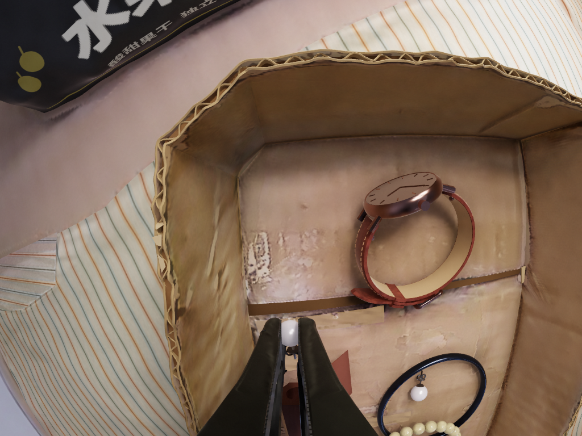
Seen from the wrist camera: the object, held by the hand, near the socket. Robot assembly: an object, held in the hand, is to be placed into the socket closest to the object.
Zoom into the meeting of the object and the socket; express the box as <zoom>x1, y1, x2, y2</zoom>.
<zoom>220, 286, 370, 436</zoom>
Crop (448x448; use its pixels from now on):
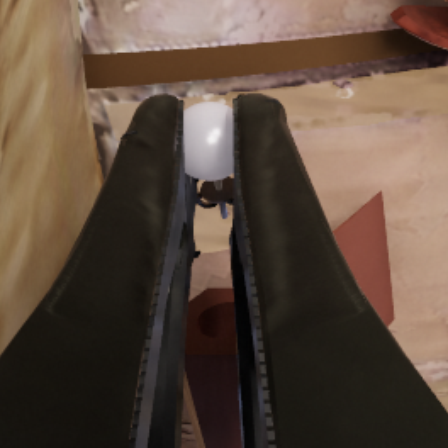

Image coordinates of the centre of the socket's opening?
[226, 319]

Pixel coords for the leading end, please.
[225, 217]

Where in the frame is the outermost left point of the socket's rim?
[196, 325]

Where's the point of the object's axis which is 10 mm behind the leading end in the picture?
[213, 162]

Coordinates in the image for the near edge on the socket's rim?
[229, 337]

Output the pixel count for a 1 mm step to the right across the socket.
7.4

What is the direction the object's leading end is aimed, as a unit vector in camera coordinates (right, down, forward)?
[0.14, 0.94, 0.32]

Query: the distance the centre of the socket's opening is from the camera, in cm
12.4 cm

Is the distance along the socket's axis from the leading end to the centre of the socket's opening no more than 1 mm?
no

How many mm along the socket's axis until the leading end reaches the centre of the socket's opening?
18 mm

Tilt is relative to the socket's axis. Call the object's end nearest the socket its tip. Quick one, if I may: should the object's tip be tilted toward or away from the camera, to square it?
Toward

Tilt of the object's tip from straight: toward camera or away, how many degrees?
Away, 14.8°

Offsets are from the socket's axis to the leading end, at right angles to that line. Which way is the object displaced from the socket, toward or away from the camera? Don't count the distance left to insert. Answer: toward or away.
toward

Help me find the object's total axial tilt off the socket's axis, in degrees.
14.8
